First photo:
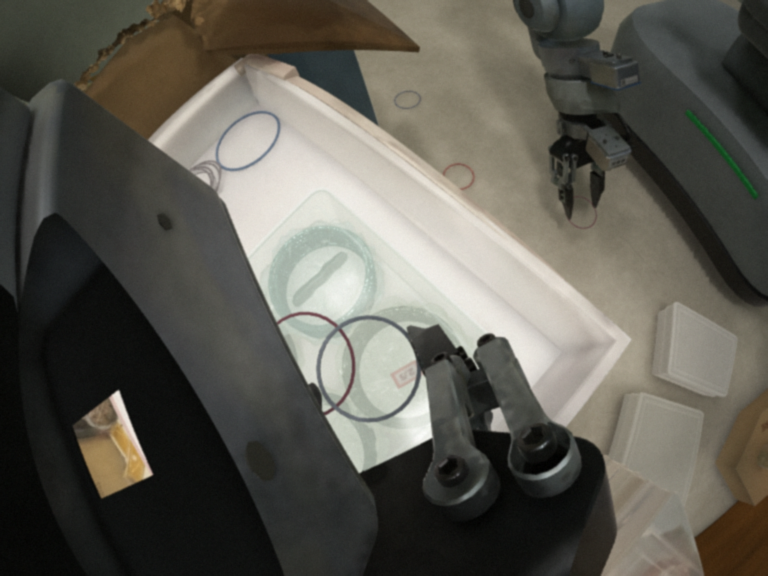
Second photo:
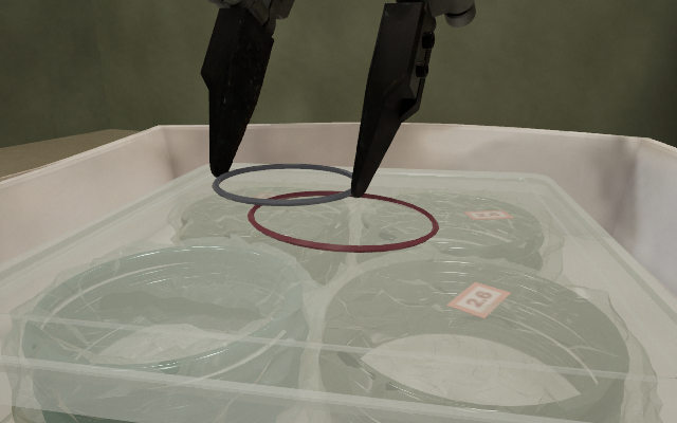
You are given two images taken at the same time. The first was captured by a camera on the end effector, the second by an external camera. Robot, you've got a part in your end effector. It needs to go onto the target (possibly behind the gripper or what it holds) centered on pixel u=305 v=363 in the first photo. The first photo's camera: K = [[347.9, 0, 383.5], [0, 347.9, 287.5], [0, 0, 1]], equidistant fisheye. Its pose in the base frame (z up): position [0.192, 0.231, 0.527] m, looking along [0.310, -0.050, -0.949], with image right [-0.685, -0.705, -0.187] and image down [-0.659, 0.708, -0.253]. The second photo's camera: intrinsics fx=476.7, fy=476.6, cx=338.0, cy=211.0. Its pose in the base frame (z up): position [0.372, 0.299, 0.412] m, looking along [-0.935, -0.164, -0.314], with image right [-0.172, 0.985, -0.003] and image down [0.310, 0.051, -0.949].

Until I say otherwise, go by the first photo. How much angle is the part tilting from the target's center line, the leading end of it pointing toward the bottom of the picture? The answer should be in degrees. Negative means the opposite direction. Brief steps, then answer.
Leading end at [367, 368]
10 mm back along its center line: [362, 368]
If it were straight, that would be at [362, 368]
The difference has a component of 0.4 px toward the bottom of the picture
At about 2.29 px/mm, that's 0.4 / 2.29 = 0.2 mm
Its back end leans asin(0.2 / 10) = 1° that way, so its leading end points toward the top of the picture
So: -1
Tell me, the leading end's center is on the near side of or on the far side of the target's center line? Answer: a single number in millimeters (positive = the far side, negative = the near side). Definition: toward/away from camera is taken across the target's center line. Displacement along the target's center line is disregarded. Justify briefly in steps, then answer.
The first photo: leading end at [367, 368], target at [305, 363]
The second photo: leading end at [288, 184], target at [340, 221]
Let g be the gap along the axis, d the offset away from the first photo's camera, and s the offset downward in the first photo
s ≈ -1.2 mm
In the first photo it looks -28.5 mm out along the axis: 0.4 g + 0.92 d + 0.01 s = -28.5
In the second photo it looks 12.5 mm out along the axis: 0.94 g - 0.29 d + 0.17 s = 12.5
Solving: g = 3.5 mm, d = -32.5 mm
So: -32.5
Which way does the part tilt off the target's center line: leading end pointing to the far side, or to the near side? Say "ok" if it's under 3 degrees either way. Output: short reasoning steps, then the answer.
If it were straight, the part would be seen about 14° from end-on
It's seen about 14° from end-on
Its back end leans 14 - 14 = 0°
So: ok
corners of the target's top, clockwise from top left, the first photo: [319, 181], [520, 362], [305, 552], [161, 353]
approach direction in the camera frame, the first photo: [0.19, 0.25, 0.95]
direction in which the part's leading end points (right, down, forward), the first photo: [0.19, 0.24, 0.95]
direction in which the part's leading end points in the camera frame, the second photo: [-0.01, 0.95, 0.31]
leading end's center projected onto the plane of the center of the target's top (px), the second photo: [288, 194]
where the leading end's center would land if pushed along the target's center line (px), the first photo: [369, 369]
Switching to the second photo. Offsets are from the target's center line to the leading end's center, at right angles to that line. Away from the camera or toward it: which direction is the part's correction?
Toward the camera.
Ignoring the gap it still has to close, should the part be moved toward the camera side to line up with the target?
Yes
